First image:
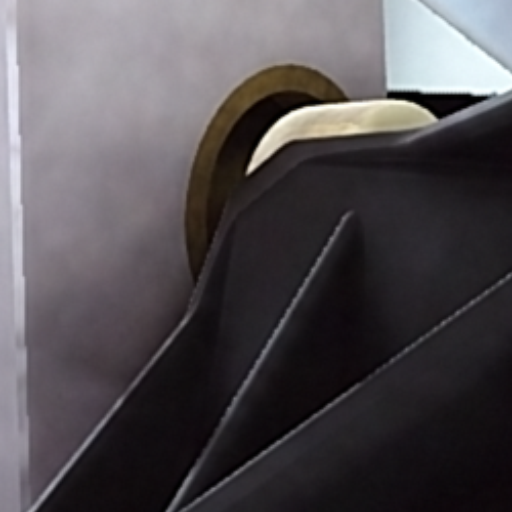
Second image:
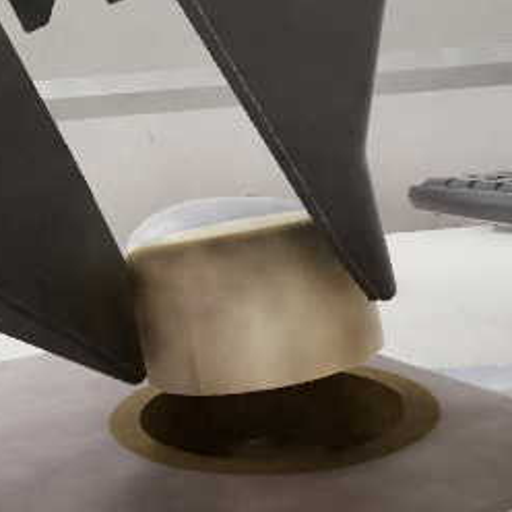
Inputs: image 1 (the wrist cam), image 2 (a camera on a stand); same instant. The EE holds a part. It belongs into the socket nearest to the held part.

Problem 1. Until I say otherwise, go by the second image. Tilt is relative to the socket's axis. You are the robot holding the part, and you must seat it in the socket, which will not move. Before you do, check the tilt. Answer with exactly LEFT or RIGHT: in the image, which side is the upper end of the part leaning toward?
LEFT
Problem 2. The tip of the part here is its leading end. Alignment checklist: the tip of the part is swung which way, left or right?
right
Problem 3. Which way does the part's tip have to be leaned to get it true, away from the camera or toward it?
Away
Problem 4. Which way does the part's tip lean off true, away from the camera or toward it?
Toward
